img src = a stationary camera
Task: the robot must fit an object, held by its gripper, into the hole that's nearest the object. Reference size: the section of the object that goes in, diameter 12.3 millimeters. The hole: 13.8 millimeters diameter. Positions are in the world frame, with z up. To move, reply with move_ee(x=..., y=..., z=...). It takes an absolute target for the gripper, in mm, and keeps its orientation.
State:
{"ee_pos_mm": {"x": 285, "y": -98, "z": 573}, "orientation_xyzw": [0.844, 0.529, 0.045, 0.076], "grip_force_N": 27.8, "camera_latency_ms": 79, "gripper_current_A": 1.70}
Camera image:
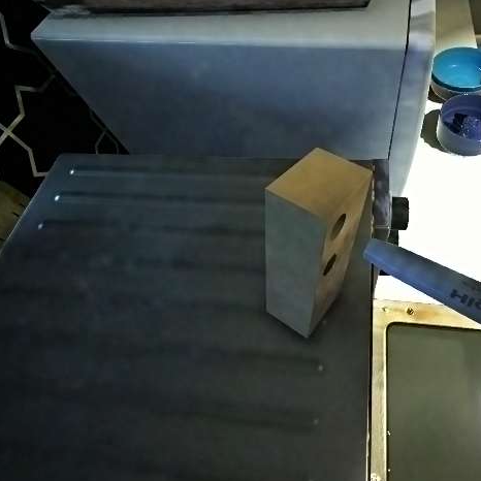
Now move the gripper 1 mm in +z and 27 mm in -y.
move_ee(x=285, y=-125, z=574)
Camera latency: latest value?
79 ms
